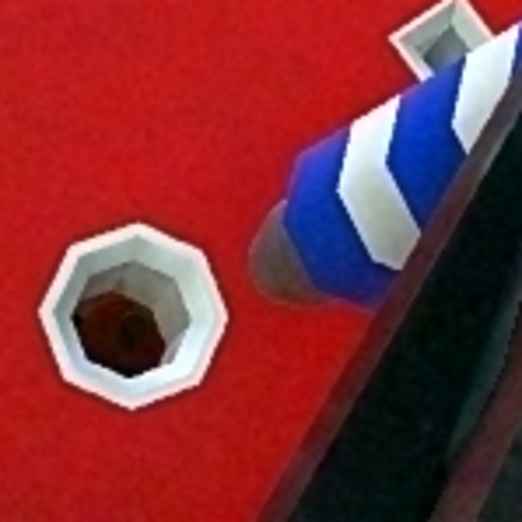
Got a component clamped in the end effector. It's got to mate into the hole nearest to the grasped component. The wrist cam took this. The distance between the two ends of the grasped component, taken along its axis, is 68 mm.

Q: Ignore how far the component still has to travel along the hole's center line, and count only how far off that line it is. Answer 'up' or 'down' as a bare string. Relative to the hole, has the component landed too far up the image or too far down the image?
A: down
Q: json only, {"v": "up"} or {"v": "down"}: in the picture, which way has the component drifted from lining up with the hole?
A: {"v": "down"}
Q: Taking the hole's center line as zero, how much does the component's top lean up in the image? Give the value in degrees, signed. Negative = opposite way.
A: +3
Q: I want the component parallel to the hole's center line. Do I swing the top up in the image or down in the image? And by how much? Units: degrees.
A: Down, 3°
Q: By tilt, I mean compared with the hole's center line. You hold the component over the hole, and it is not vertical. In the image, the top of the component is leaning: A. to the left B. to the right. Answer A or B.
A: B
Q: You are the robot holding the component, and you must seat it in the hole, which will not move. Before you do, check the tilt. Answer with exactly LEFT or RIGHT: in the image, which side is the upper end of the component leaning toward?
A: RIGHT
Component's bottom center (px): (282, 266)
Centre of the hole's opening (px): (135, 314)
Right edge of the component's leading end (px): (322, 273)
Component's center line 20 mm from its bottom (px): (430, 185)
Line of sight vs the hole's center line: 16°
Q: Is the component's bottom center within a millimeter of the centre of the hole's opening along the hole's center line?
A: No
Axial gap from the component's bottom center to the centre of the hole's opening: 29.5 mm
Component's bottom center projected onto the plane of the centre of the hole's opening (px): (199, 355)
